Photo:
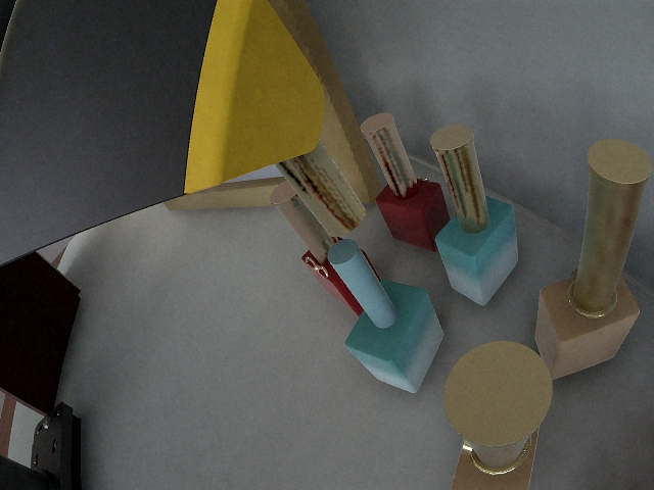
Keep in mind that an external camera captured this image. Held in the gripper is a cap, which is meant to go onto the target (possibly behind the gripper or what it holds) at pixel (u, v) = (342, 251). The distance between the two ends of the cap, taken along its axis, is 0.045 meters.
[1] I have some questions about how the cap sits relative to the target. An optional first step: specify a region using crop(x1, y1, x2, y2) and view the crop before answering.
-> crop(240, 110, 410, 280)
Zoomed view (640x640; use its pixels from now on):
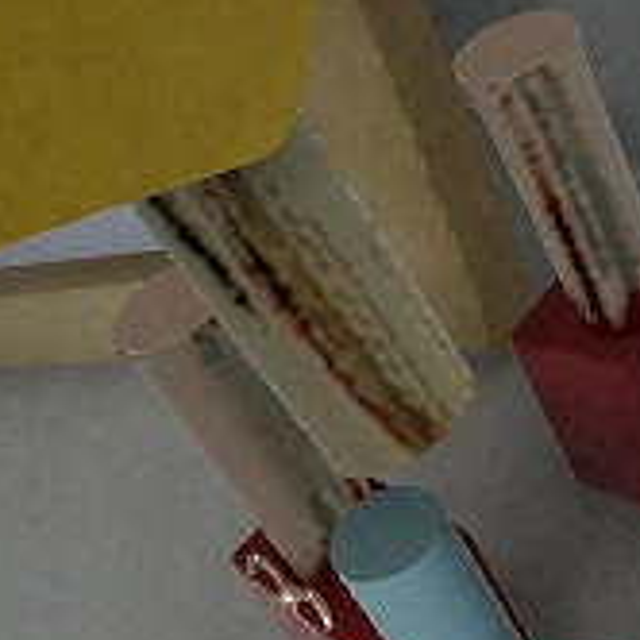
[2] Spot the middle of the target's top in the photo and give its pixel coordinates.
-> [384, 533]
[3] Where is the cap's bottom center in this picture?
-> [401, 420]
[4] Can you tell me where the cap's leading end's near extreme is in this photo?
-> [423, 453]
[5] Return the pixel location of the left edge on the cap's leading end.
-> [332, 469]
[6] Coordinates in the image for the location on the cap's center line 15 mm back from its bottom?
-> [289, 262]
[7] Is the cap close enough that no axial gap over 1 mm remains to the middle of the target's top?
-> no
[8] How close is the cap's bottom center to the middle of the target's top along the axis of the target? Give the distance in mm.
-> 5 mm
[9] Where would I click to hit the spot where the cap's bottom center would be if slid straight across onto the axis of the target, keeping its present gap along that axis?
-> [355, 488]
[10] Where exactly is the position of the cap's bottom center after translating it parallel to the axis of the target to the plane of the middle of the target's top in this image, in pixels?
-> [428, 465]
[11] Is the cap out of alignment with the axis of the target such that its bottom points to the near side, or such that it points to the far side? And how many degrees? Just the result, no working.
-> 12° to the near side
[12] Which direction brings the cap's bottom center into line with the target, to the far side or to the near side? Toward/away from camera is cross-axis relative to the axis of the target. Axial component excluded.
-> near side
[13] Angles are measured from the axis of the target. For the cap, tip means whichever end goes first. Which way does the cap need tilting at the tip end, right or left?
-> Left
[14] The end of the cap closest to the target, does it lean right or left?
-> It leans right.
